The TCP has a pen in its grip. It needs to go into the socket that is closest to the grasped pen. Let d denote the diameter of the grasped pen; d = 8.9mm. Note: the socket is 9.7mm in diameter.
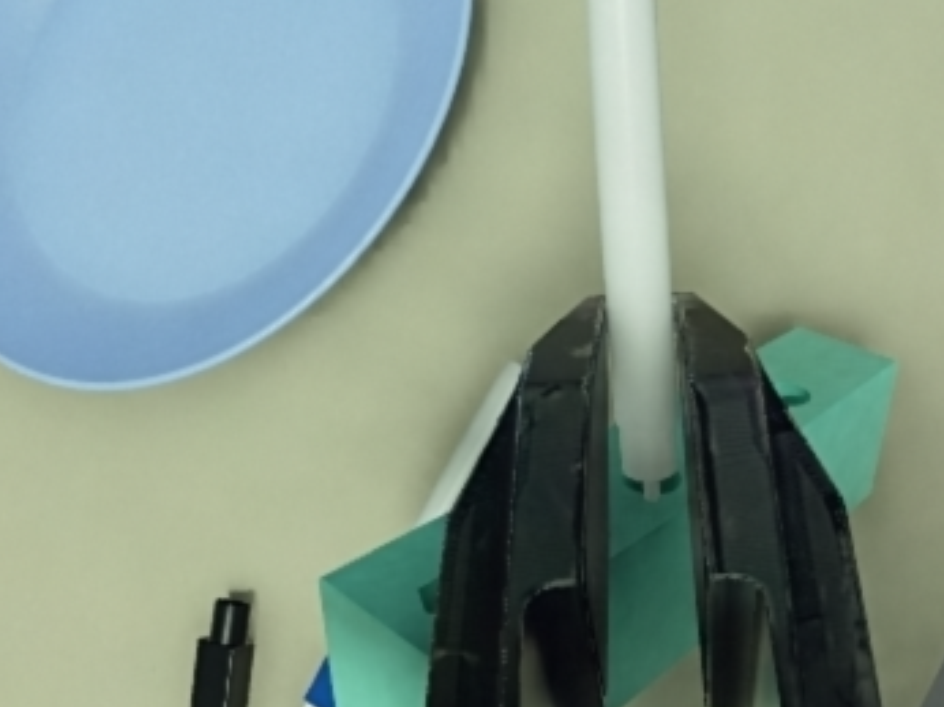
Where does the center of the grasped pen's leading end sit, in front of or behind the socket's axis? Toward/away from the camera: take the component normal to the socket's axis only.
in front
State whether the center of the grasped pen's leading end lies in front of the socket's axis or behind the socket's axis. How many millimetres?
9.2 mm in front
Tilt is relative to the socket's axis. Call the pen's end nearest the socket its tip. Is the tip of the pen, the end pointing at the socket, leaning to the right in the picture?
Yes
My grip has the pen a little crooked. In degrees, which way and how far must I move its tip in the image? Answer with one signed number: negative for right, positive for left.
8°
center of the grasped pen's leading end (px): [652, 500]
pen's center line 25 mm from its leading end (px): [642, 343]
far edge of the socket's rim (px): [652, 461]
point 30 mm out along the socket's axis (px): [668, 297]
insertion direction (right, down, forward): [-0.09, 0.92, 0.38]
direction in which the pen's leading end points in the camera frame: [0.05, 0.93, 0.38]
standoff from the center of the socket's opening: 1.6 mm
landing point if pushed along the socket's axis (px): [651, 510]
